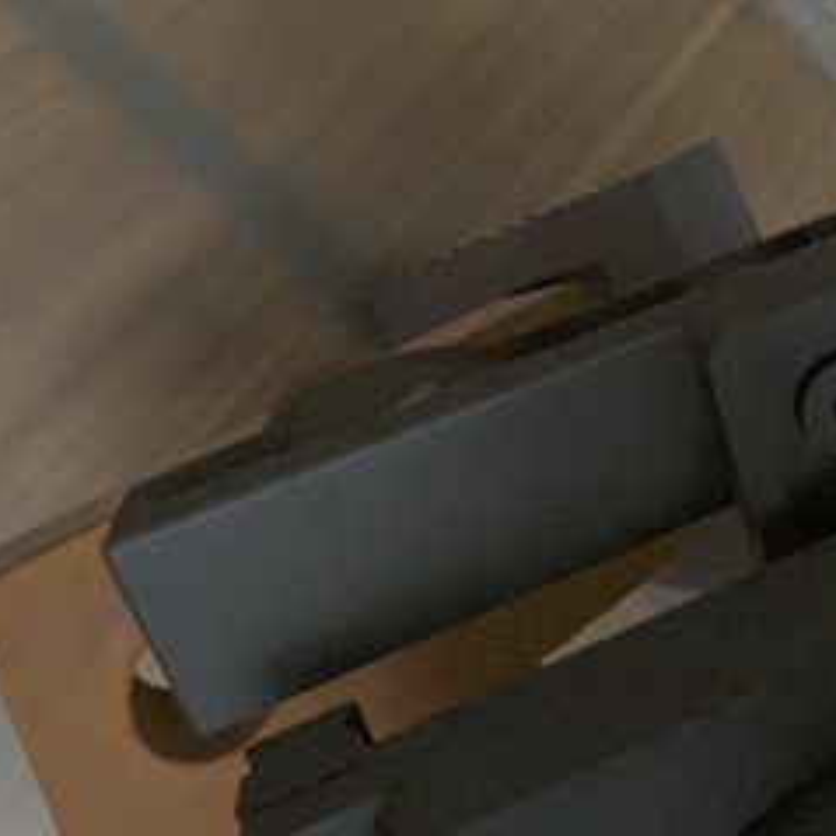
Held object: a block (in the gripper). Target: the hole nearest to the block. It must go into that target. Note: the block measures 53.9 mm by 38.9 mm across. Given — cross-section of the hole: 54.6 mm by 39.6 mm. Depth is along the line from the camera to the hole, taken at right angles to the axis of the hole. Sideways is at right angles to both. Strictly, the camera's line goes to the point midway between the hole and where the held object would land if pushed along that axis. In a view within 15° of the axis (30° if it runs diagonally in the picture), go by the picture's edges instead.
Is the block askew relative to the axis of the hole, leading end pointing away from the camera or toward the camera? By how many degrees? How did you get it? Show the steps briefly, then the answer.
Leading end at (590, 410)
50 mm back along its center line: (365, 546)
If it were straight, that would be at (376, 554)
The difference has a component of 8.4 px away from the camera
At about 1.68 px/mm, that's 8.4 / 1.68 = 5.0 mm
Its rear end leans asin(5.0 / 50) = 6° that way, so its leading end points toward the camera
Final answer: toward, 6°

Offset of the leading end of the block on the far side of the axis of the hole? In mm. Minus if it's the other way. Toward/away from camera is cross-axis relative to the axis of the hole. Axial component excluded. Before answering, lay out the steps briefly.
Leading end at (590, 410), hole at (603, 392)
Gap along the axis ≈ 9.5 mm
Pushed straight in, it lands at (623, 388)
Its miss has a component of 18.7 px toward the camera
Scale that way ≈ 2.49 px/mm
Offset = 18.7 / 2.49 = 7.5 mm
Final answer: -7.5

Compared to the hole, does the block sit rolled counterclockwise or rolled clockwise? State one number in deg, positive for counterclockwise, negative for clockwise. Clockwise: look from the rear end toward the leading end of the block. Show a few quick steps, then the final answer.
Across its leading end, its midline runs from (537, 289) to (643, 532)
Matched to the hole, that would run from (537, 289) to (643, 532)
So it's rolled about 0°
Final answer: 0

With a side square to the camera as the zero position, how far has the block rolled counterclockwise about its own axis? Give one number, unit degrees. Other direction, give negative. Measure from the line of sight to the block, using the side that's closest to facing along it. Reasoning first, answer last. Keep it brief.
Across its leading end, its midline runs from (537, 289) to (643, 532)
Square to the camera, that would run from (526, 296) to (659, 533)
So it's rolled about 14° clockwise
Final answer: -14

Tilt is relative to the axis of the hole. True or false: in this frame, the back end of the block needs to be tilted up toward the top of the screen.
False

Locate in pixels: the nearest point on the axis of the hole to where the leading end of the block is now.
(570, 413)
